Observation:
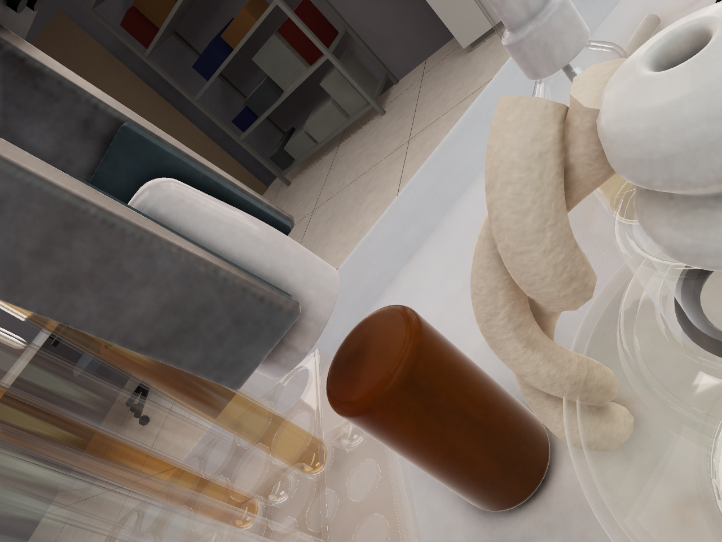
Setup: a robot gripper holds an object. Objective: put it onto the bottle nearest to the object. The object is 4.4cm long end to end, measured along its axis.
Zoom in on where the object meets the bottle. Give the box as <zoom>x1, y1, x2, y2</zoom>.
<zoom>200, 240, 450, 490</zoom>
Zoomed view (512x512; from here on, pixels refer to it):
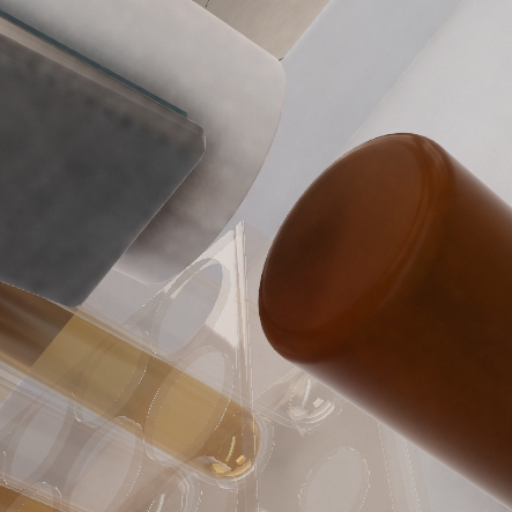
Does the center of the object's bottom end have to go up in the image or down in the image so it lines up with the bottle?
up
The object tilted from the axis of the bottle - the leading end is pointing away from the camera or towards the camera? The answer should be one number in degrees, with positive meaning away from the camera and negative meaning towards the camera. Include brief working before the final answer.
If it were straight, the object would be seen about 67° from end-on
It's seen about 70° from end-on
Its tail end leans 70 - 67 = 3° away from the camera, so its leading end points towards the camera
Answer: -3
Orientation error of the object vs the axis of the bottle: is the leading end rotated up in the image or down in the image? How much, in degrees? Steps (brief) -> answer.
Leading end at (207, 166)
10 mm back along its center line: (134, 124)
If it were straight, that would be at (140, 117)
The difference has a component of 8.8 px down in the image
At about 9.15 px/mm, that's 8.8 / 9.15 = 1.0 mm
Its tail end leans asin(1.0 / 10) = 6° that way, so its leading end points up in the image
Answer: 6° up
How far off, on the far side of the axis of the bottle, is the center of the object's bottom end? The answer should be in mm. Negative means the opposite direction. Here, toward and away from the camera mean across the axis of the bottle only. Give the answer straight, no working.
2.0
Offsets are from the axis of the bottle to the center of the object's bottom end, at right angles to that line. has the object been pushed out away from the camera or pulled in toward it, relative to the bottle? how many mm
pushed out away from the camera, 2.0 mm
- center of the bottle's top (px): (338, 232)
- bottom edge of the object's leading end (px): (138, 279)
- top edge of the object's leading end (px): (275, 57)
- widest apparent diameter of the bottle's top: 251 px
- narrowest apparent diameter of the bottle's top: 130 px
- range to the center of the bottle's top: 12.4 cm
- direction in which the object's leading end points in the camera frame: [0.77, 0.51, 0.38]
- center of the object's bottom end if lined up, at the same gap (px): (228, 150)
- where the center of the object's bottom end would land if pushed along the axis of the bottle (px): (317, 247)
